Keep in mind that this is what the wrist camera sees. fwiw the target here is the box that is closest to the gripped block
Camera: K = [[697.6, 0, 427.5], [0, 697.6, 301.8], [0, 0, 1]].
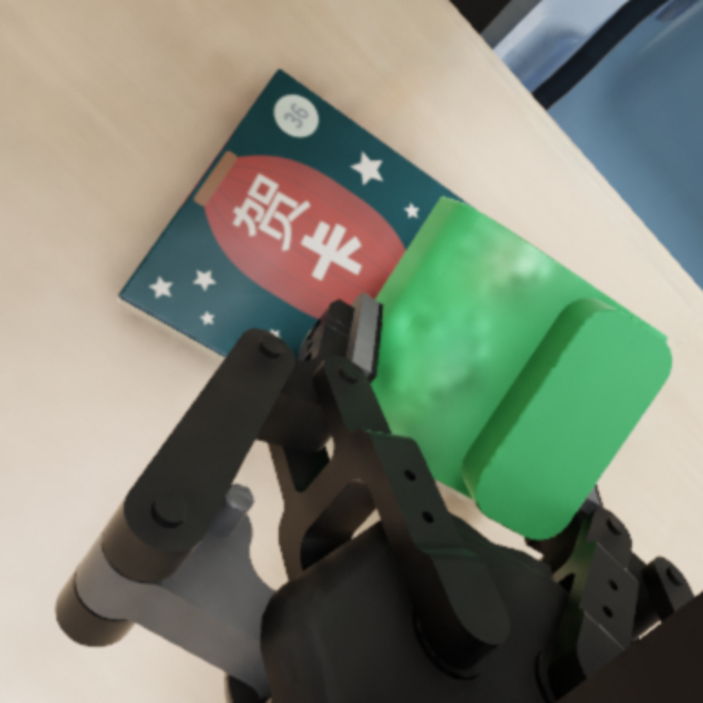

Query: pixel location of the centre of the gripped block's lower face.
[469, 339]
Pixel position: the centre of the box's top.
[392, 292]
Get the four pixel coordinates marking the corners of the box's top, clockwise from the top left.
[277, 64], [594, 289], [505, 516], [115, 296]
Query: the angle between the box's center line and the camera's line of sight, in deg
25°
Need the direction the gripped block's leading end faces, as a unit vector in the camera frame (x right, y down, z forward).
[-0.19, -0.21, 0.96]
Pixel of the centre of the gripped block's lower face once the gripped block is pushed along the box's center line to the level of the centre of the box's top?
[419, 354]
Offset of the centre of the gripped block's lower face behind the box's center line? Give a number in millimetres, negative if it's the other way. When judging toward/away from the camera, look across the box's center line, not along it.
1
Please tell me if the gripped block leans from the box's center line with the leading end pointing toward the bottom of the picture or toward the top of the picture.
Up
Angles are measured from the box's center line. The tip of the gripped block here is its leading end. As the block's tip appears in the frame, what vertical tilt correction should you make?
Tip tilted down
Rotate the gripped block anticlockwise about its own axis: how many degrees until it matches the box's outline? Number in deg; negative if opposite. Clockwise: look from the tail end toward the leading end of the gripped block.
-1
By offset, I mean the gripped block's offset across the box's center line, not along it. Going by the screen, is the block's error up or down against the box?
The error is down on the screen.
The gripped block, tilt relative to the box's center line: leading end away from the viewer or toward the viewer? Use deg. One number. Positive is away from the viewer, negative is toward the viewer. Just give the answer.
22
